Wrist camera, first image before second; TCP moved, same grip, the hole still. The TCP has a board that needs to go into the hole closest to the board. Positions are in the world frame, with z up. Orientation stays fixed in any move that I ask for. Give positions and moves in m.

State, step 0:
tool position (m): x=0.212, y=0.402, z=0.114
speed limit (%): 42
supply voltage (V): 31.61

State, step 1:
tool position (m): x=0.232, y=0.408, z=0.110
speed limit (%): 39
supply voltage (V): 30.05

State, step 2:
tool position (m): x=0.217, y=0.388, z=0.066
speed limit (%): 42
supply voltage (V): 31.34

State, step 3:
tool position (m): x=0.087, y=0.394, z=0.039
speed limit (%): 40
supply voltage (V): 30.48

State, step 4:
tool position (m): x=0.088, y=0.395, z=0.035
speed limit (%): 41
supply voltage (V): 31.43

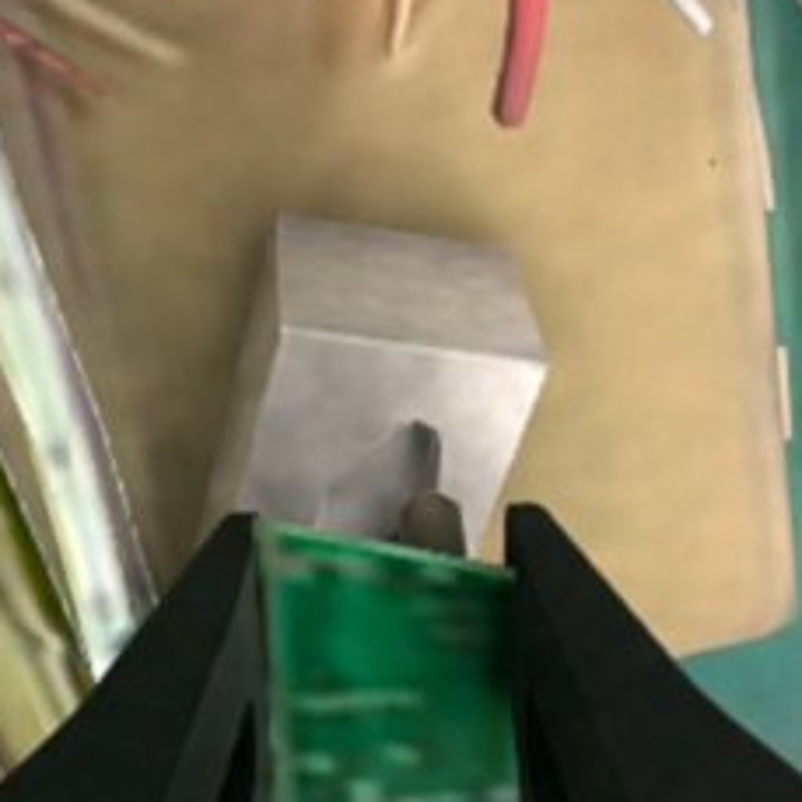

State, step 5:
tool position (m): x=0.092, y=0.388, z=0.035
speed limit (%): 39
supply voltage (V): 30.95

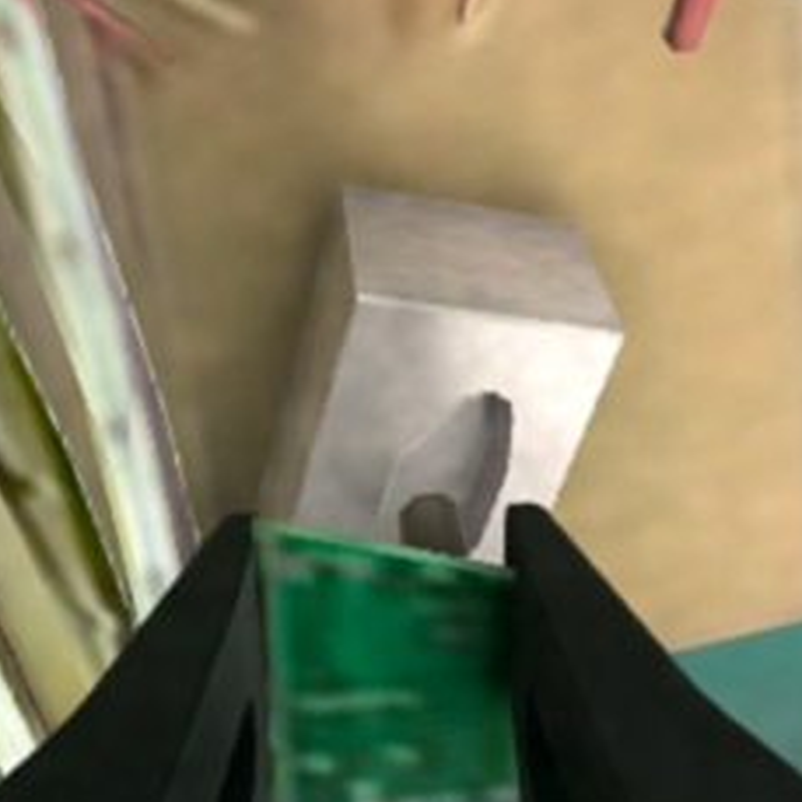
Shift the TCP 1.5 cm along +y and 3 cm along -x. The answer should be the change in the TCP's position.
x=-0.030, y=0.015, z=0.000
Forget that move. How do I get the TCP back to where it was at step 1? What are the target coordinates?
x=0.232, y=0.408, z=0.110
